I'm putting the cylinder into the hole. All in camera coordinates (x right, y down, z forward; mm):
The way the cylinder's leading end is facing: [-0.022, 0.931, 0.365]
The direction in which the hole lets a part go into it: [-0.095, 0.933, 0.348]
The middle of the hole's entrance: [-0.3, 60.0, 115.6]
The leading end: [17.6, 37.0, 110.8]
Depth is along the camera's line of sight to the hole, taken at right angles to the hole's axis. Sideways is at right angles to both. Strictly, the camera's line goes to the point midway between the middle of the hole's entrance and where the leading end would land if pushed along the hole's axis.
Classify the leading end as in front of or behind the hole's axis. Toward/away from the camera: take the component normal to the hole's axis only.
Behind
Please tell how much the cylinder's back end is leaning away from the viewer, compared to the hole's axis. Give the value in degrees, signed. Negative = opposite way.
-1.7
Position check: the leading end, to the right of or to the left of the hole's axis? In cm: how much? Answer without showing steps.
1.48 cm right
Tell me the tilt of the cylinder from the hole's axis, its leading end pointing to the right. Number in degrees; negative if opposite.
4.0
